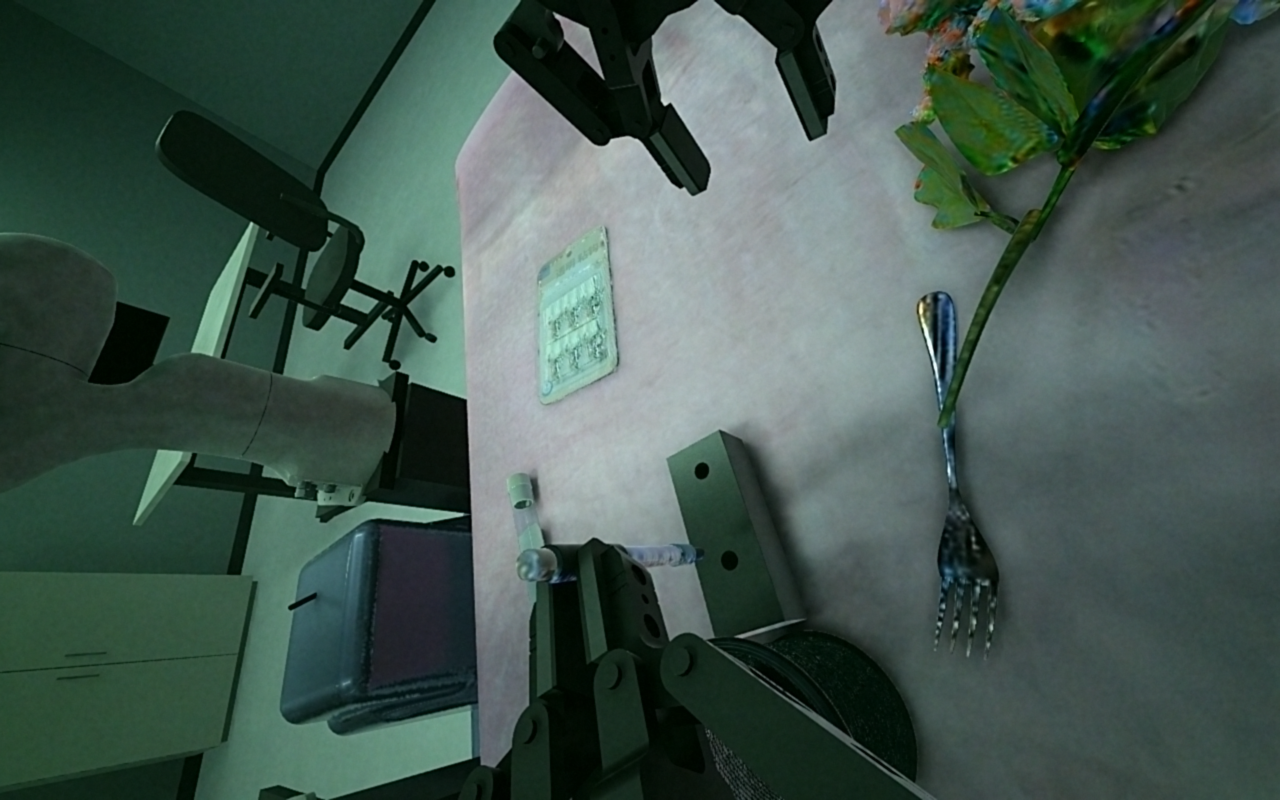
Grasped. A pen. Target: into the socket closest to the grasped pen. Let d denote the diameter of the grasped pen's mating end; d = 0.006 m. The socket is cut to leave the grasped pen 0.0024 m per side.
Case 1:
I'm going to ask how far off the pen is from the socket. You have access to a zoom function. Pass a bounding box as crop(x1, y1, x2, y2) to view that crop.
crop(640, 510, 770, 640)
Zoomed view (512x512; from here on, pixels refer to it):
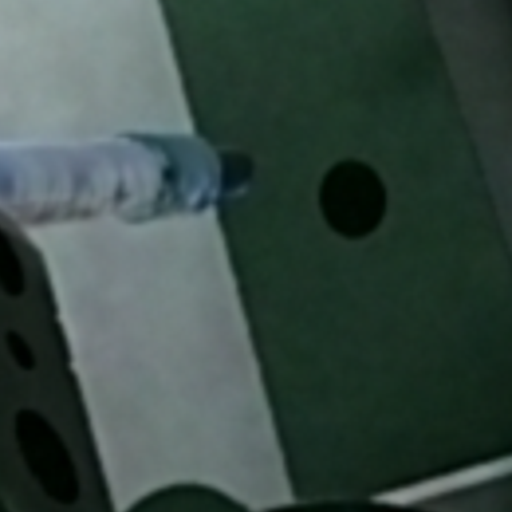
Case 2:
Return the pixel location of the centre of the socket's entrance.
[352, 198]
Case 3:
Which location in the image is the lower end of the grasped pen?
[235, 170]
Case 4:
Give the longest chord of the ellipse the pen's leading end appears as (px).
48 px
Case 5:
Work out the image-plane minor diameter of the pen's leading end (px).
43 px
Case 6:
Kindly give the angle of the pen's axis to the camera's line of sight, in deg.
19°
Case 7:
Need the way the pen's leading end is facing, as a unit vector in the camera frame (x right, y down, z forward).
[0.44, 0.25, 0.86]
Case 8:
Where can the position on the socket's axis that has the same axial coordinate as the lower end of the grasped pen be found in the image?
[238, 189]
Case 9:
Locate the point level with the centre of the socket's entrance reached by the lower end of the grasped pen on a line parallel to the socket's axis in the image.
[349, 181]
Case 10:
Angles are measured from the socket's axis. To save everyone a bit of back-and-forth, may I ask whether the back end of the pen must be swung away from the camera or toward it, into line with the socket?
Away
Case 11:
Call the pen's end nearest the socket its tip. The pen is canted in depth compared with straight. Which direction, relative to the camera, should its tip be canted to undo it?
Toward the camera
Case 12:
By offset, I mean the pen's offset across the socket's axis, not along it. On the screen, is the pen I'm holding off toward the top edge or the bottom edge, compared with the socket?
top
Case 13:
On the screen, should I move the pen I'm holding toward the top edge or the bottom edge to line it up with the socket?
bottom
